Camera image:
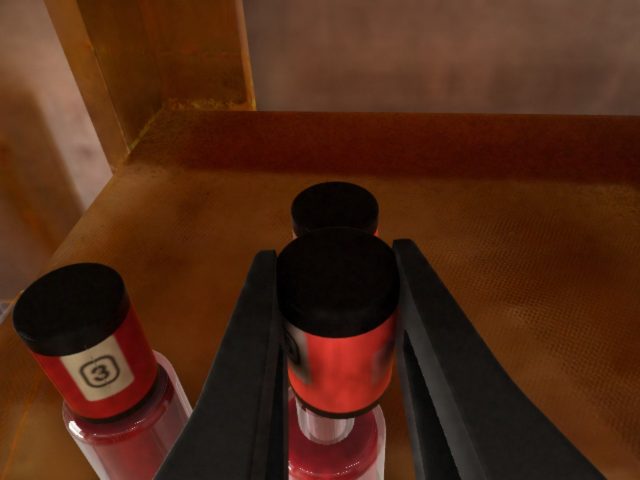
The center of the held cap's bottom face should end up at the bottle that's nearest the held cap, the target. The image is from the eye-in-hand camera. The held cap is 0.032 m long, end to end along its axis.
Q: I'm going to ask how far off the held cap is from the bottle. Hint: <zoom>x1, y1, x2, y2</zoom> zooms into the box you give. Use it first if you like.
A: <zoom>220, 240, 460, 480</zoom>
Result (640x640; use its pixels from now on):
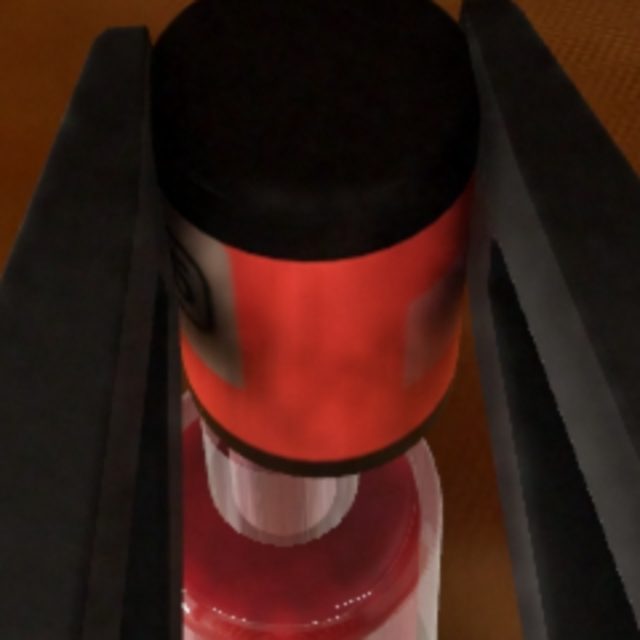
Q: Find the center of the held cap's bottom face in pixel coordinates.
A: (319, 351)
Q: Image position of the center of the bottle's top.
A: (279, 399)
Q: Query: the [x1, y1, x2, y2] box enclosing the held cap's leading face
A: [184, 242, 455, 478]
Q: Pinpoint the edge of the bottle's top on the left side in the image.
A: (198, 402)
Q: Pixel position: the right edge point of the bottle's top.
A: (360, 397)
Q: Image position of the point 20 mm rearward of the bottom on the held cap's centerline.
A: (314, 188)
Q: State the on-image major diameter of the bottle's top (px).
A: 162
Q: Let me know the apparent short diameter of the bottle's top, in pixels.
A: 142
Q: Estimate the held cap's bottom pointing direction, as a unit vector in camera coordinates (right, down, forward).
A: [0.05, 0.74, 0.67]
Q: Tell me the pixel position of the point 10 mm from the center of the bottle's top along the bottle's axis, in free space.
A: (275, 326)
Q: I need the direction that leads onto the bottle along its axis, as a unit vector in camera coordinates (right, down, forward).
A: [0.04, 0.76, 0.65]
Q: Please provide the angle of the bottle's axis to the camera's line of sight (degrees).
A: 32
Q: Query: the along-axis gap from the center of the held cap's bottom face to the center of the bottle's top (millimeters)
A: 4.3
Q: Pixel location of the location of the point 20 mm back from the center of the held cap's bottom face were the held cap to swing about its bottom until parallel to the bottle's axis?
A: (316, 185)
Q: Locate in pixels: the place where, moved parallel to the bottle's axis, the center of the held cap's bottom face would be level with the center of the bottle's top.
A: (320, 381)
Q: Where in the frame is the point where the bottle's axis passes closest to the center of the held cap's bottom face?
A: (277, 369)
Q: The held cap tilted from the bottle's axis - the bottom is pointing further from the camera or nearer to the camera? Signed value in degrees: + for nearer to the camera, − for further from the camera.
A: -1
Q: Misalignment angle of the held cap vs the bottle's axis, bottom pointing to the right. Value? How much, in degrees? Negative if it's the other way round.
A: 1
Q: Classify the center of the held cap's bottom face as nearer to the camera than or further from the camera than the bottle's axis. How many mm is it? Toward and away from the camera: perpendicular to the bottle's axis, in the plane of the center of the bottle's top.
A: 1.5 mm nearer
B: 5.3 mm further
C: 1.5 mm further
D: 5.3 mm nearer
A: C
